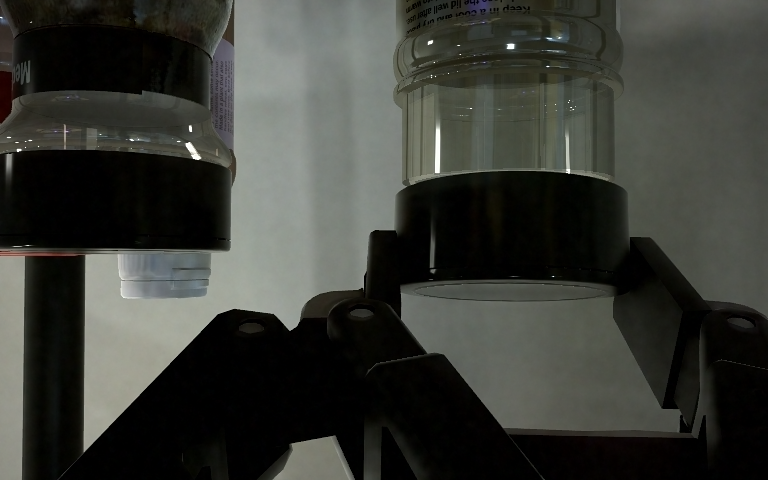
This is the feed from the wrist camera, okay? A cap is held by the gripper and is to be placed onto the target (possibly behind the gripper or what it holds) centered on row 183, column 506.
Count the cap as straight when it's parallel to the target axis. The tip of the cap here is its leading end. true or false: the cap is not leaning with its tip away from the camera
false

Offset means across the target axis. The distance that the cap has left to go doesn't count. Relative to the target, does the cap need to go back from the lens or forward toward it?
Back from the lens, 3.9 mm.

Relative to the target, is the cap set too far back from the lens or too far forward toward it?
Too far forward toward the lens, 3.9 mm.
